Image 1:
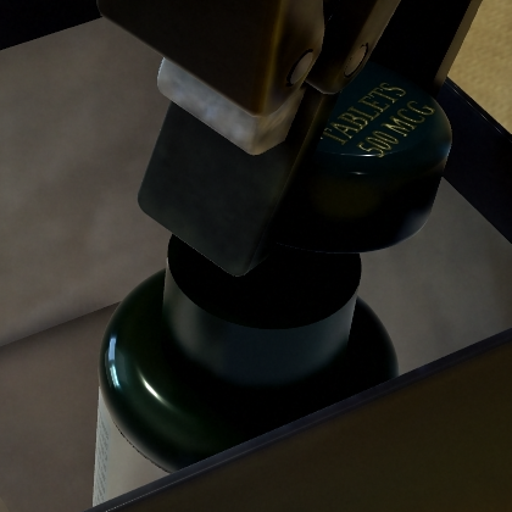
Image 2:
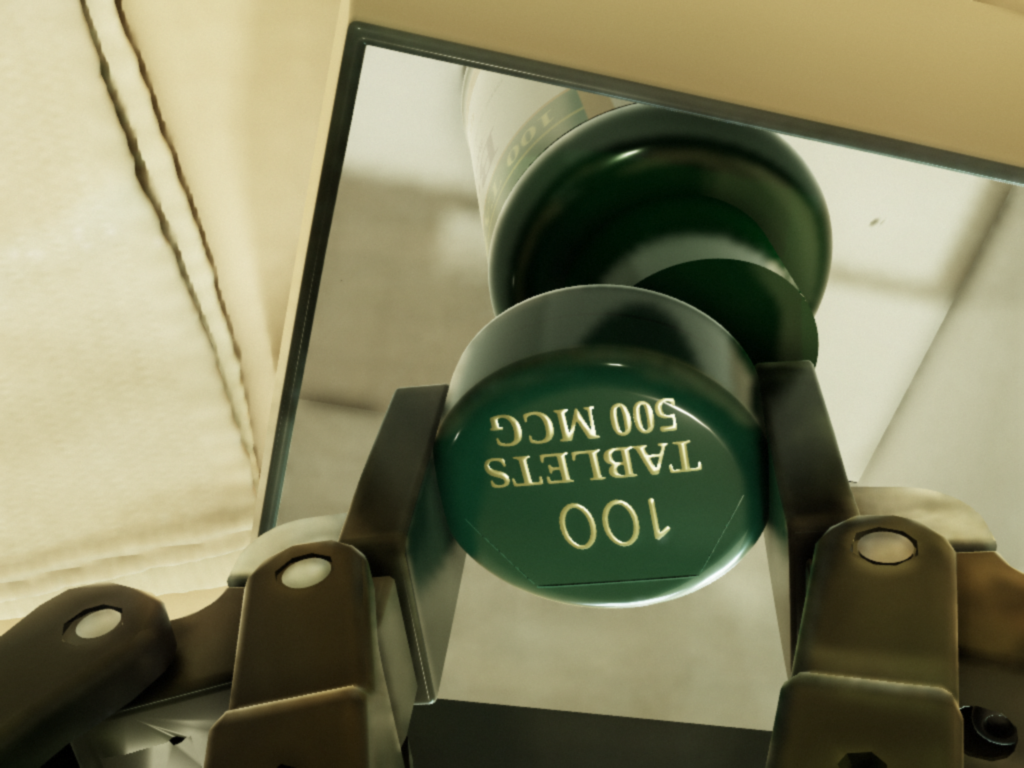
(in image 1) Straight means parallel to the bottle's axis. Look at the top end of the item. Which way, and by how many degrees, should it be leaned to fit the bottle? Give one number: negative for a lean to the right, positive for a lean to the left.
+4°

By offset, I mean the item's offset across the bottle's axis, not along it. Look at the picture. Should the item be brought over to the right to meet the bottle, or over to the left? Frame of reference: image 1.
left

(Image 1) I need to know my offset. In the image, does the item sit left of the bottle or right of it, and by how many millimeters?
Right of it, 5 mm

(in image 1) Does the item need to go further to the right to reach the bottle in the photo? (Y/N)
N

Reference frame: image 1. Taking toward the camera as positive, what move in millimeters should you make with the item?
12 mm

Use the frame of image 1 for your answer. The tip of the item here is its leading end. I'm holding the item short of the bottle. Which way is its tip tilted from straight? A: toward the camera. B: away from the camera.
A

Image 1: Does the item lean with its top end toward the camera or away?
away

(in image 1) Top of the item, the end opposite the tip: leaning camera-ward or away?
Away
